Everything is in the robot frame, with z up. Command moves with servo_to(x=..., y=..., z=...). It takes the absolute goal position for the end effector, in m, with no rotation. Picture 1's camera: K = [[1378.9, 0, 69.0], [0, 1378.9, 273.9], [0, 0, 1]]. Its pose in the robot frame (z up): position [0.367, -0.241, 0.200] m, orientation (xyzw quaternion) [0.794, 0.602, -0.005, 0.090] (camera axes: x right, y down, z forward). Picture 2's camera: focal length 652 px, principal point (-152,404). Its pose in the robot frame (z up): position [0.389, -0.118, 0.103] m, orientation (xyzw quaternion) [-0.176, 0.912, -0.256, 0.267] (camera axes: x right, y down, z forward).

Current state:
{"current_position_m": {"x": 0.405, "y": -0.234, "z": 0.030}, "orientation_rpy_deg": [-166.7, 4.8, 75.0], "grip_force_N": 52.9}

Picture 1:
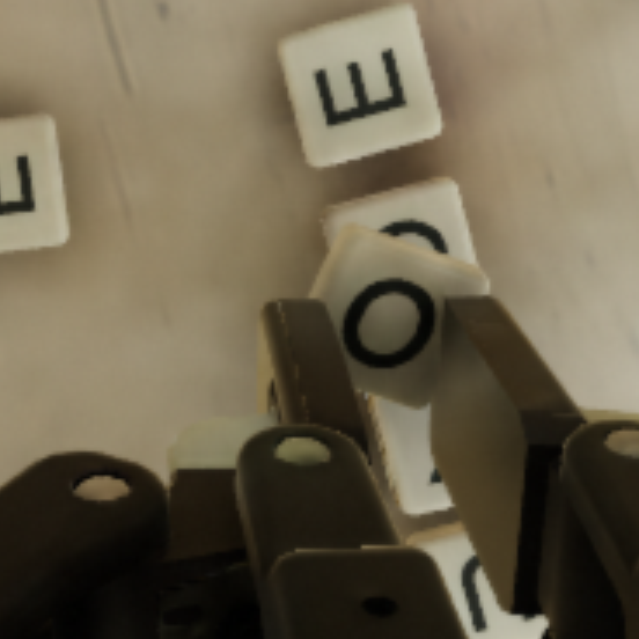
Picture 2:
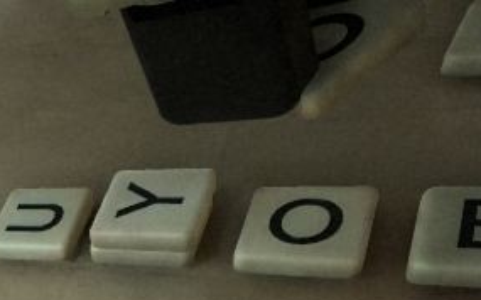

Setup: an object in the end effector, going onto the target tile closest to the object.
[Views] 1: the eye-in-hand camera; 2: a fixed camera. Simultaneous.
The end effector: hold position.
servo_to(x=0.405, y=-0.234, z=0.030)
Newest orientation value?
[-166.7, 4.8, 75.0]
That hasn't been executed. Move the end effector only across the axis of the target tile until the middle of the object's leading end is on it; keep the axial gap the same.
servo_to(x=0.403, y=-0.228, z=0.030)
